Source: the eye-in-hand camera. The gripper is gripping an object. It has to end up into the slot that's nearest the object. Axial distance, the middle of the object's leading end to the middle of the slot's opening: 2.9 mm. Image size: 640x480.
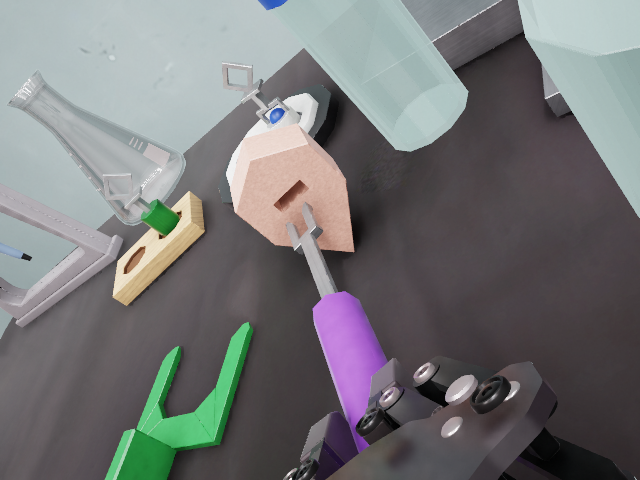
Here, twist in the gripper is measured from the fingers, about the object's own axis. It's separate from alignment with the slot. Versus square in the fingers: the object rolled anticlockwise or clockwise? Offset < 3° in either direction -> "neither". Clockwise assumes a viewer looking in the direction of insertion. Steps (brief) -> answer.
Across its leading end, its midline runs from (288, 226) to (308, 203)
Square in the fingers, that would run from (287, 225) to (310, 204)
So it's rolled about 7° anticlockwise
Final answer: Anticlockwise
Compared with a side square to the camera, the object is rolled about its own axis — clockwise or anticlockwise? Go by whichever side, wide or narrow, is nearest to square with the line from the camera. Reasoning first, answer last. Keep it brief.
Across its leading end, its midline runs from (288, 226) to (308, 203)
Square to the camera, that would run from (283, 221) to (313, 209)
So it's rolled about 31° anticlockwise
Final answer: Anticlockwise
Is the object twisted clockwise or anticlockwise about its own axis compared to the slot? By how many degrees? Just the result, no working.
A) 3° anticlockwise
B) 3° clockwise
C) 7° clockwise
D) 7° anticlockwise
D
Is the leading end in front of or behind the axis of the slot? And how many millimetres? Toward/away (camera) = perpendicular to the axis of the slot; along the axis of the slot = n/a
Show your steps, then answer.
Leading end at (298, 215), slot at (291, 196)
Gap along the axis ≈ 2.9 mm
Pushed straight in, it lands at (297, 212)
Its miss has a component of 16.7 px away from the viewer
Scale that way ≈ 2.0 px/mm
Offset = 16.7 / 2.0 = 8.4 mm
Final answer: 8.4 mm behind
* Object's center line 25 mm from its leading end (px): (310, 244)
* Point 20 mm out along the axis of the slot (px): (299, 218)
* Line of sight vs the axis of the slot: 28°
